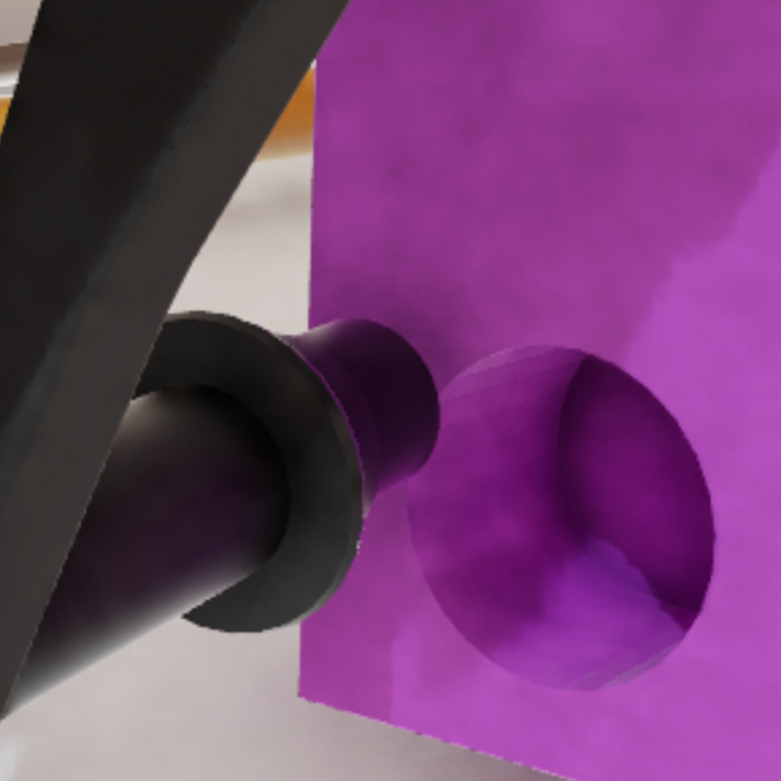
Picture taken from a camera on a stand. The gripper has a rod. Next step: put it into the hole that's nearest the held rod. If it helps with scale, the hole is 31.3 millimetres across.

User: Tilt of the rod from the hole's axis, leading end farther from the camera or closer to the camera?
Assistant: Farther
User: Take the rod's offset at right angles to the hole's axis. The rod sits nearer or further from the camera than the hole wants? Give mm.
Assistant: Further, 6 mm.
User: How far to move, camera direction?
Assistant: 6 mm toward the camera.
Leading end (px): (366, 402)
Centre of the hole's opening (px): (553, 520)
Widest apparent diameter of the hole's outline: 353 px
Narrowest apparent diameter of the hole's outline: 295 px
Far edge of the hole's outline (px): (418, 562)
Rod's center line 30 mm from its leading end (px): (161, 503)
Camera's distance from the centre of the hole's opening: 16.9 cm
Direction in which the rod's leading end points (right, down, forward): [0.47, -0.26, 0.84]
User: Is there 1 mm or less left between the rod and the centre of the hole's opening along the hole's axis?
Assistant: No
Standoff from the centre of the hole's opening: 12 mm
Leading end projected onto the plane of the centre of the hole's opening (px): (440, 381)
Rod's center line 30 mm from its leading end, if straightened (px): (128, 469)
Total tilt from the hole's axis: 7°
